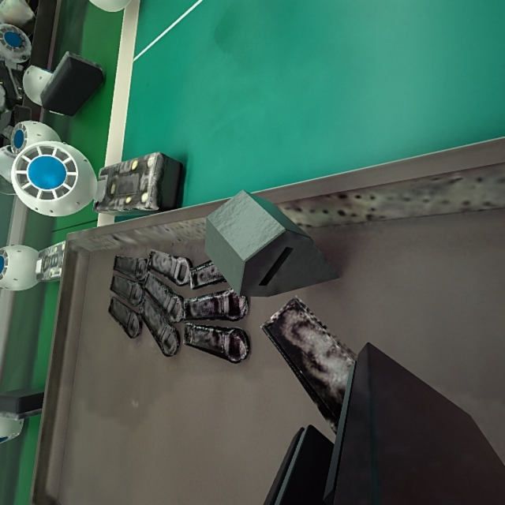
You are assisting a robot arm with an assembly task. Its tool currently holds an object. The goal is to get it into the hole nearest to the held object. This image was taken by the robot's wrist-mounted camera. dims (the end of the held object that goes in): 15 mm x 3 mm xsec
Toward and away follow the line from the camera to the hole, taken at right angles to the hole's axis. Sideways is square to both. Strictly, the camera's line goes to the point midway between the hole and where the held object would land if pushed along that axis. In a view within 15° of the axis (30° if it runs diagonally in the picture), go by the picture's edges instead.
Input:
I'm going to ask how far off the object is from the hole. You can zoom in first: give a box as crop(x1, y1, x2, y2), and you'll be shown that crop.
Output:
crop(210, 210, 410, 410)
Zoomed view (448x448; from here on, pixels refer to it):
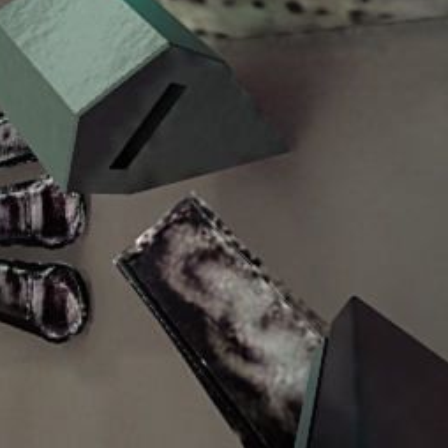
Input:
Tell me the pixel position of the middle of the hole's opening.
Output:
(147, 127)
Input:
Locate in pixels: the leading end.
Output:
(155, 227)
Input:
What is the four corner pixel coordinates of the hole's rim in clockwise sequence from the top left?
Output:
(171, 81), (187, 86), (126, 169), (108, 168)
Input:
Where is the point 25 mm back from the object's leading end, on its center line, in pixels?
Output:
(287, 382)
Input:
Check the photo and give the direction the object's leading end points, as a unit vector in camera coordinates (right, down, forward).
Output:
[-0.56, -0.60, 0.57]
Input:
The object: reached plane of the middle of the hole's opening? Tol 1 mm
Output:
No
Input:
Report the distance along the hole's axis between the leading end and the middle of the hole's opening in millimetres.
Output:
12.7 mm
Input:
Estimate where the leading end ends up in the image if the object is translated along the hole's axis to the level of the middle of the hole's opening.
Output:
(103, 164)
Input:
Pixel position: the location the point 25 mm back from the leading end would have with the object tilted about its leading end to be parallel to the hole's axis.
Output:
(285, 384)
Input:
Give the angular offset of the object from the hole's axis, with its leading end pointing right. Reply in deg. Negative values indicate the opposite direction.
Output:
-1
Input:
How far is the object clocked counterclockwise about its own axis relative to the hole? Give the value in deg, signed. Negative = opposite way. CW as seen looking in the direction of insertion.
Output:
-25
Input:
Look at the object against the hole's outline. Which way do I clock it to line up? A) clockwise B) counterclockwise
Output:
B
